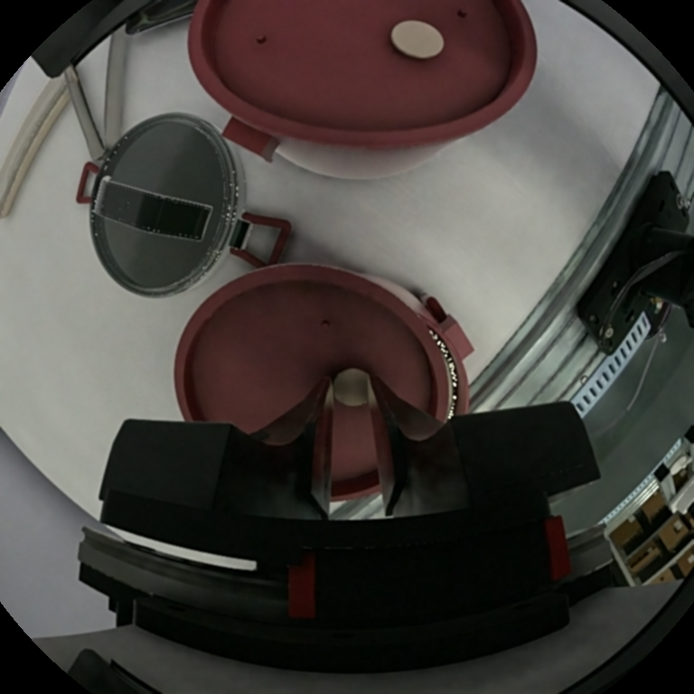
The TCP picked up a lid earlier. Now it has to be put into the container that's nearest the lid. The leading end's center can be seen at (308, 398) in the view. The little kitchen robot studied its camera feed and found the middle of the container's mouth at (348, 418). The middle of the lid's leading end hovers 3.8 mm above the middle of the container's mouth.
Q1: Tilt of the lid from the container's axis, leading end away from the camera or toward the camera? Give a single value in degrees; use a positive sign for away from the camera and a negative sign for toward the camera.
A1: -0.5

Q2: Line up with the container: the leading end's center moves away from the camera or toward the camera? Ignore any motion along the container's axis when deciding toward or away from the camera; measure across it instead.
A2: away

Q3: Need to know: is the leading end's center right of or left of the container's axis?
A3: left

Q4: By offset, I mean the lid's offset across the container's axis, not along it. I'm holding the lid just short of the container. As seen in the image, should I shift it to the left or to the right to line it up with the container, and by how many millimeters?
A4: To the right, 24.0 mm

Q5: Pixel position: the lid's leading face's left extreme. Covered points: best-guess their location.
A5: (196, 379)

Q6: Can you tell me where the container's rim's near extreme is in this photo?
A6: (369, 300)

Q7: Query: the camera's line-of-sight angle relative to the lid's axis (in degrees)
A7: 34.0°

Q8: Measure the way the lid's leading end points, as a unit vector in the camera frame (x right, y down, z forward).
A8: [0.01, -0.39, 0.92]

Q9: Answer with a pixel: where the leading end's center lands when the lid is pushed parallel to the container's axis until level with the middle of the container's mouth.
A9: (308, 394)
